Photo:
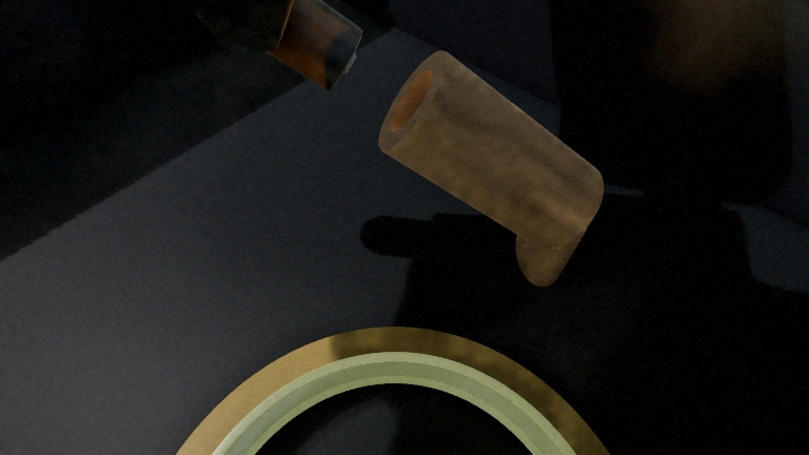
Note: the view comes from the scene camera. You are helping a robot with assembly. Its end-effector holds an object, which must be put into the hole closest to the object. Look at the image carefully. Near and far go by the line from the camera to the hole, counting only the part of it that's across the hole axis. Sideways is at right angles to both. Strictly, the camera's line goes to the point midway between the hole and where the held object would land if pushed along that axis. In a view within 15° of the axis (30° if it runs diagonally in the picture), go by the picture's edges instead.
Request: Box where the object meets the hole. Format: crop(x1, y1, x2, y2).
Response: crop(250, 0, 480, 230)
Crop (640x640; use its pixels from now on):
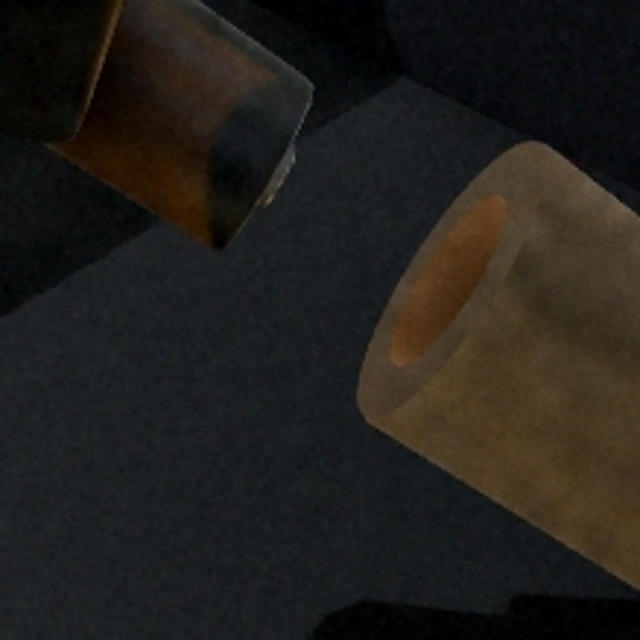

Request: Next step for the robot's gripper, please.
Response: Swing the object's rear end 2° toward the viewer, pivoting on its leading end. Move the object 1 mm toward the top of the picture and 2 mm toward the viewer. Then guide it straight in.
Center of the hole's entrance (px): (445, 281)
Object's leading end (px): (280, 180)
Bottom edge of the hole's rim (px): (392, 363)
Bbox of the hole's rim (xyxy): [390, 195, 506, 365]
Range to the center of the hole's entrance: 10.1 cm
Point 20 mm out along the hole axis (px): (222, 126)
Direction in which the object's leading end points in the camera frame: [0.82, 0.44, 0.36]
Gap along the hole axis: 14 mm
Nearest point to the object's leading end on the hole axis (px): (288, 171)
